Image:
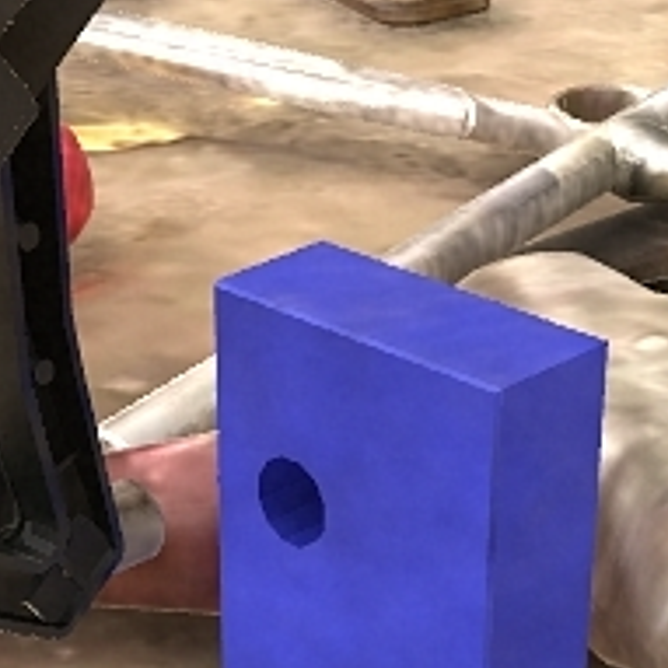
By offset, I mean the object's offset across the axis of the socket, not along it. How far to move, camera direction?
3 mm away from the camera.
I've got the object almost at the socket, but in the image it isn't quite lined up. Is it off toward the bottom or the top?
top
